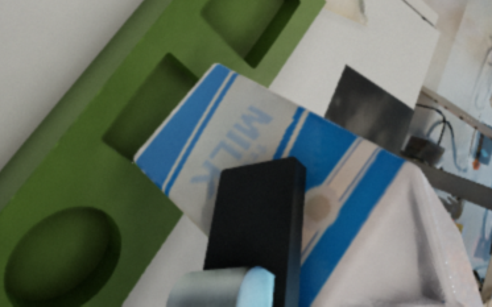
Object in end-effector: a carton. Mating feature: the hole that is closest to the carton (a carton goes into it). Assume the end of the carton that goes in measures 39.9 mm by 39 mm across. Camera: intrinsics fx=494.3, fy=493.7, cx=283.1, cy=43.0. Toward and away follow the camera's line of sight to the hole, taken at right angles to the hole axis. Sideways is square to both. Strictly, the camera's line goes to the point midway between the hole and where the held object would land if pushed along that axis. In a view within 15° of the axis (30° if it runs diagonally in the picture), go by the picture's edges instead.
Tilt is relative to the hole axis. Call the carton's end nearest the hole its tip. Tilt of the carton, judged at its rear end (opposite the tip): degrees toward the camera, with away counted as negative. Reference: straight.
-3°

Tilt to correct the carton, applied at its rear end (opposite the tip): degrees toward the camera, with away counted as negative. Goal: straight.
3°

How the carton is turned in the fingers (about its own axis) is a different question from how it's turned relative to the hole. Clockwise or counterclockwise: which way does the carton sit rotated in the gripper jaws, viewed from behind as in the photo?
Clockwise

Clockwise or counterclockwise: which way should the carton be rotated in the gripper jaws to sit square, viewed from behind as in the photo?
Counterclockwise

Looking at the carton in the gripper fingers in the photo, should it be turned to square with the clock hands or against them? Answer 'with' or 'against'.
against

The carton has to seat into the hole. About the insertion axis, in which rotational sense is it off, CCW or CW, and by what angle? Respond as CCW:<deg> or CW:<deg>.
CW:2

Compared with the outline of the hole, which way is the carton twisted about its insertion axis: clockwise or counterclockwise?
It's twisted clockwise.

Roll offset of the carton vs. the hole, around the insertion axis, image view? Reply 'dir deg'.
cw 2

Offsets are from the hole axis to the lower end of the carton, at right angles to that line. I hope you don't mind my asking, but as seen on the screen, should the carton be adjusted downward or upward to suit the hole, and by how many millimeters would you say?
Downward, 1 mm

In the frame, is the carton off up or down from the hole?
up

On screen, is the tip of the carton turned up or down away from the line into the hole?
up

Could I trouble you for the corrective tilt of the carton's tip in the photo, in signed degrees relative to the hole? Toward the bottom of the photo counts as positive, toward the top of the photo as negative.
+6°

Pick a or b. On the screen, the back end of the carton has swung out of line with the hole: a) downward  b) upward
a

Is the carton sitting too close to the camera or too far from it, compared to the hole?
Too close
